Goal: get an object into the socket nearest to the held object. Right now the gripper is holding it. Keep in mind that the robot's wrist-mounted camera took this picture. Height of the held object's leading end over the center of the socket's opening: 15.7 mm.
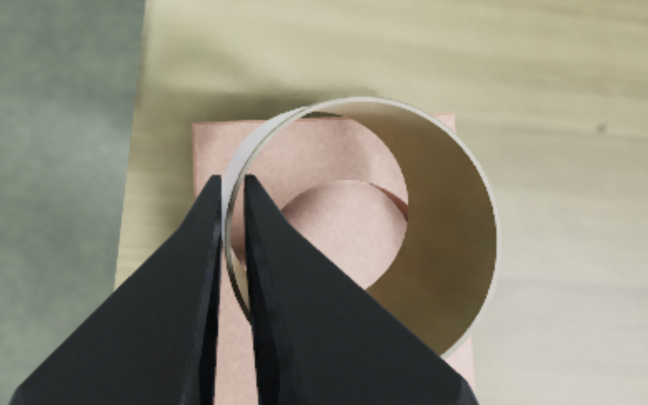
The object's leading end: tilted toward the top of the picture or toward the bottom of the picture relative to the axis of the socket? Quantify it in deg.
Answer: 1 degree down
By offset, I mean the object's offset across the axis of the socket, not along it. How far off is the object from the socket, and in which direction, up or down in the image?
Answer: 32.2 mm up
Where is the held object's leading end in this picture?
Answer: (316, 205)
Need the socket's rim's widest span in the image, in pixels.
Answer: 186
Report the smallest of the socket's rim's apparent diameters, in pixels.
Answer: 177
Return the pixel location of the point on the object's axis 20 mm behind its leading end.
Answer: (333, 216)
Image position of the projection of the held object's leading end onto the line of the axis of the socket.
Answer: (362, 286)
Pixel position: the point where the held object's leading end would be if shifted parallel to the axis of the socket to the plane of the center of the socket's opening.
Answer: (306, 198)
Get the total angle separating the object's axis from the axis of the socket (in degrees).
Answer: 1
